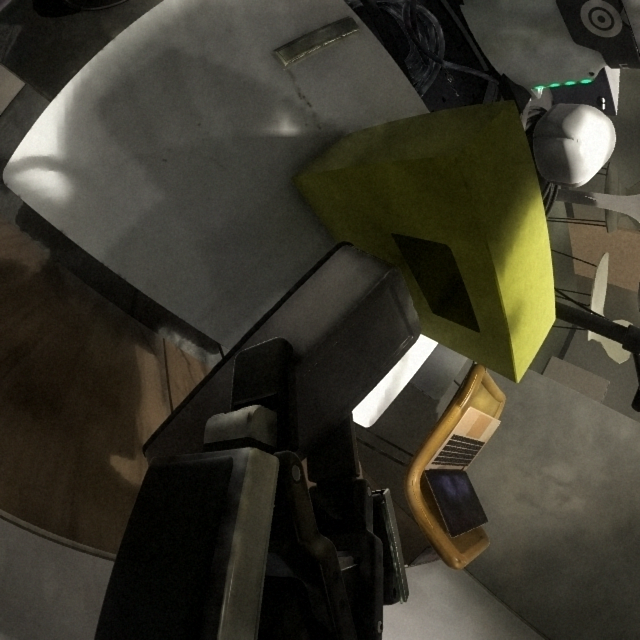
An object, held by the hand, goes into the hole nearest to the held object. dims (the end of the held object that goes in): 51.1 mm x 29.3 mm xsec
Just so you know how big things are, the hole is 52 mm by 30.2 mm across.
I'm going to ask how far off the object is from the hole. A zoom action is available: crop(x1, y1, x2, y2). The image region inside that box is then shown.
crop(270, 200, 540, 470)
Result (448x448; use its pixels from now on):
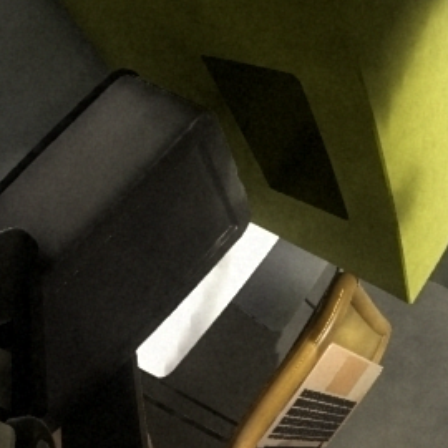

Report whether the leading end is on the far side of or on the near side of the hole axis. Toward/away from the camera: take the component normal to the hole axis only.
far side

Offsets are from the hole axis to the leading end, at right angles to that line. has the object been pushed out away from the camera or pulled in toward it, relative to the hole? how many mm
pushed out away from the camera, 7.0 mm

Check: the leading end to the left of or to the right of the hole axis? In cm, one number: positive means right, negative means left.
-1.59

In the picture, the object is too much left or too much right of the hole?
Too much left

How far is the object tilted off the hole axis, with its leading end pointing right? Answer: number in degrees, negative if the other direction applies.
1

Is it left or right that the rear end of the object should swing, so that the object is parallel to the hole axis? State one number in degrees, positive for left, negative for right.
-1

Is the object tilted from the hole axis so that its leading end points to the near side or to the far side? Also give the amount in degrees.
1° to the near side

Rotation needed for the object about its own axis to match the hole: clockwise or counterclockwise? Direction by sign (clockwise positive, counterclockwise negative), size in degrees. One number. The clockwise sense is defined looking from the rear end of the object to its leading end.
-12
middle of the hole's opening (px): [281, 141]
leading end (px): [198, 141]
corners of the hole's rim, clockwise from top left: [198, 54], [295, 70], [350, 222], [270, 188]
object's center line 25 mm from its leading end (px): [133, 211]
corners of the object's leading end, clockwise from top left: [130, 64], [217, 102], [257, 212], [185, 169]
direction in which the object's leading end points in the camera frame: [0.69, -0.71, 0.11]
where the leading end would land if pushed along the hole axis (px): [227, 109]
